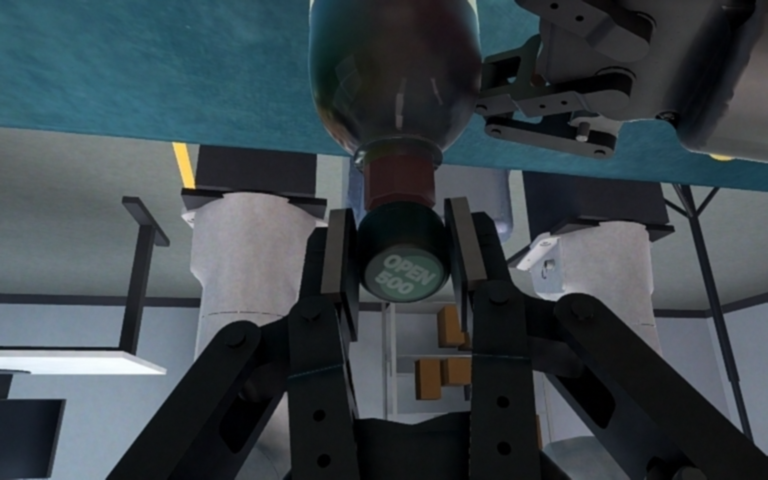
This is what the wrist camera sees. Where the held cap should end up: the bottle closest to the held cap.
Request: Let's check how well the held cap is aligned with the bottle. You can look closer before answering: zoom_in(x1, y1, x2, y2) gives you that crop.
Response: zoom_in(320, 170, 480, 330)
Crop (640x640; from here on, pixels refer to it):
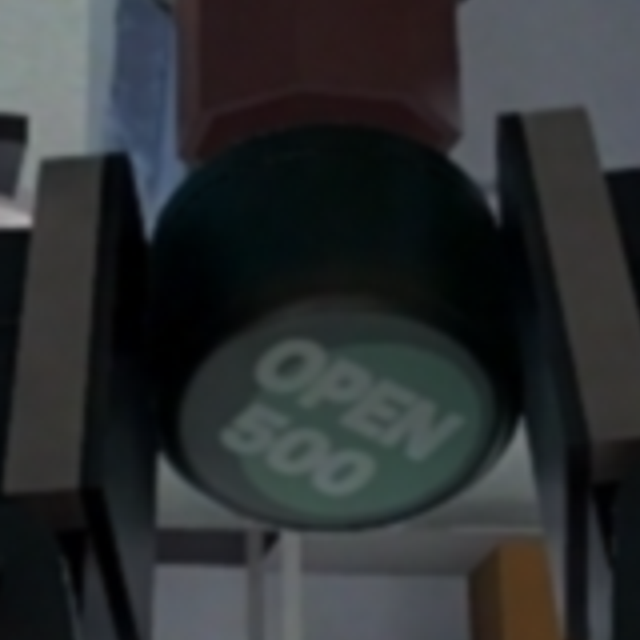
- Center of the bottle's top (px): [317, 147]
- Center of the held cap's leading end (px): [324, 259]
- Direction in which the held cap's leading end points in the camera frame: [-0.02, -0.68, 0.74]
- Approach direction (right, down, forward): [-0.01, -0.94, 0.35]
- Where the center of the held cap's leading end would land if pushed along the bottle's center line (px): [321, 148]
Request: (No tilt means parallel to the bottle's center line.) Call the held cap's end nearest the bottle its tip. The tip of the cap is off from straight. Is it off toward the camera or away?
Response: away
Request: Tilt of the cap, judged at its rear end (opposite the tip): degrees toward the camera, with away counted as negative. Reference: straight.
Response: 27°
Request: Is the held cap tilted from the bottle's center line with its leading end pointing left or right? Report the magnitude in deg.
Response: 2° left
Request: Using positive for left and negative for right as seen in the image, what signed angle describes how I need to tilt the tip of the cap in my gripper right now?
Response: -2°
